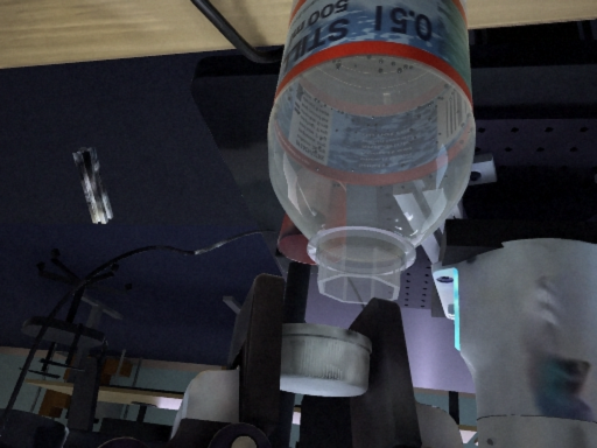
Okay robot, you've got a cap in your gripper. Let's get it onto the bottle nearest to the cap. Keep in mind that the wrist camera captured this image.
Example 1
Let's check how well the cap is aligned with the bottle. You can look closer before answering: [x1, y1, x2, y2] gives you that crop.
[190, 178, 460, 448]
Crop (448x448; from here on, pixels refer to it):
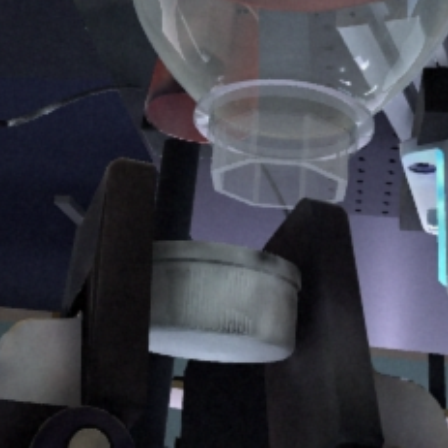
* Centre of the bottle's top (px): (278, 186)
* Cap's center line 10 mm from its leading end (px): (204, 332)
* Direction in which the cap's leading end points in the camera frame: [0.10, -0.88, 0.47]
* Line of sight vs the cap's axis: 76 degrees
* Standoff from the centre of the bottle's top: 14.4 mm
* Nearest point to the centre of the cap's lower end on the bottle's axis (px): (272, 273)
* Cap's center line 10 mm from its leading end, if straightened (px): (202, 332)
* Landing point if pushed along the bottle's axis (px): (218, 181)
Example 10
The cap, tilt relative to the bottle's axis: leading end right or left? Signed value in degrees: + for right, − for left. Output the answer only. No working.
-1
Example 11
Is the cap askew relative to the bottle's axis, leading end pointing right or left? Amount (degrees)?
1 degree left
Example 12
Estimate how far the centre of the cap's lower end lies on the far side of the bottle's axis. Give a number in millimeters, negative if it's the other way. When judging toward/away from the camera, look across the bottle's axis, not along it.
0.5
